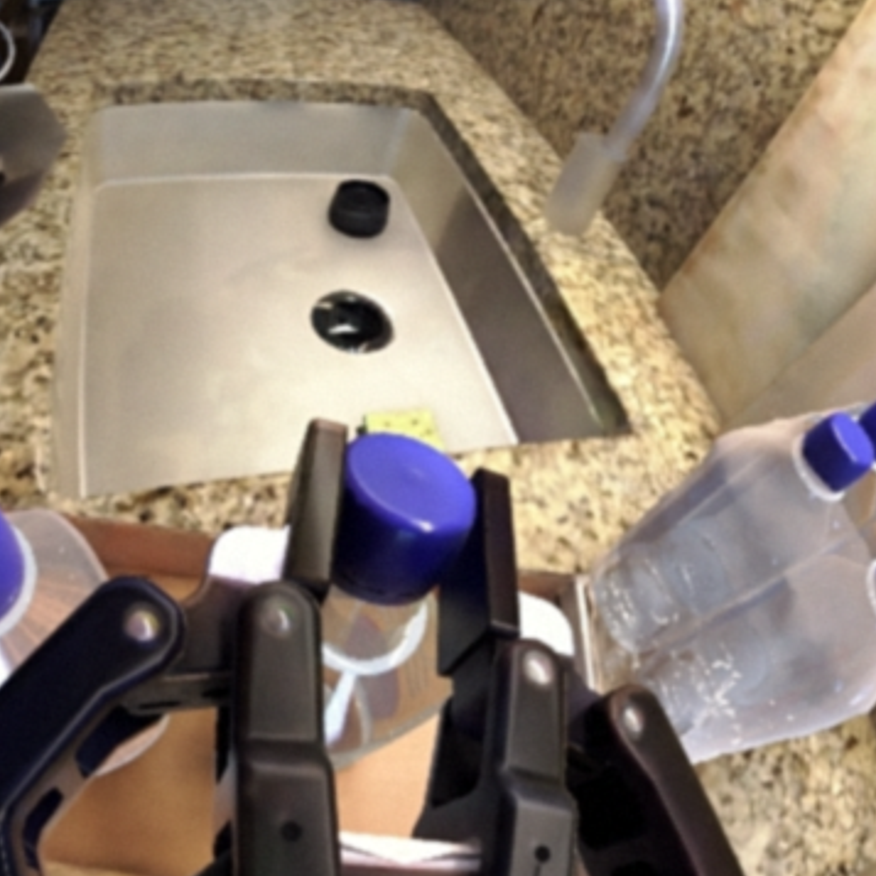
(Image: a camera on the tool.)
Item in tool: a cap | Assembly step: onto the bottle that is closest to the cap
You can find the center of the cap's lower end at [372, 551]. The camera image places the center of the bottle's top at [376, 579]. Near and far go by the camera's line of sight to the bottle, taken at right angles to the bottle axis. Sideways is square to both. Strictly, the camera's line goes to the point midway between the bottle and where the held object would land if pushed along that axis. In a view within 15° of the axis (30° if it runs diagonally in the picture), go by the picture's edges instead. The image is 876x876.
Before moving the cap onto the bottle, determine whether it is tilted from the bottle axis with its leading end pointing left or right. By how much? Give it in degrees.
0°
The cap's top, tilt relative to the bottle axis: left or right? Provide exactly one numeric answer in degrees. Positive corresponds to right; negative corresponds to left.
0
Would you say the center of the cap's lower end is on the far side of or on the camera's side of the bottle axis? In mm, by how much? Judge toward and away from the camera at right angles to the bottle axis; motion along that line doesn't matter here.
Far side, 1.7 mm
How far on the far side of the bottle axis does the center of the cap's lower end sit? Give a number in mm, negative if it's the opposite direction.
+1.7
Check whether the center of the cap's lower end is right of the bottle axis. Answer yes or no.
No
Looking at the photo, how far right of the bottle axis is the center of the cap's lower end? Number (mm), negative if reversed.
-3.4
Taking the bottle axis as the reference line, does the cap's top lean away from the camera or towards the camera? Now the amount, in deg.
Away, 20°
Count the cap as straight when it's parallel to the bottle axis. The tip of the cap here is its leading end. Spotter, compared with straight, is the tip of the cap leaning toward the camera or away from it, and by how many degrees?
Toward the camera, 20°
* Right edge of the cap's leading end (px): [435, 585]
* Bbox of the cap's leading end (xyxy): [304, 501, 437, 609]
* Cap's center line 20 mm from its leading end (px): [409, 482]
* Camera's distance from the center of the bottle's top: 13.8 cm
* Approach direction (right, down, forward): [-0.24, 0.48, 0.84]
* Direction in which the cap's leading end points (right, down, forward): [-0.37, 0.70, 0.61]
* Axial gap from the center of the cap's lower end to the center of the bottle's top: 7.7 mm
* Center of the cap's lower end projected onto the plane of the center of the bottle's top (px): [365, 566]
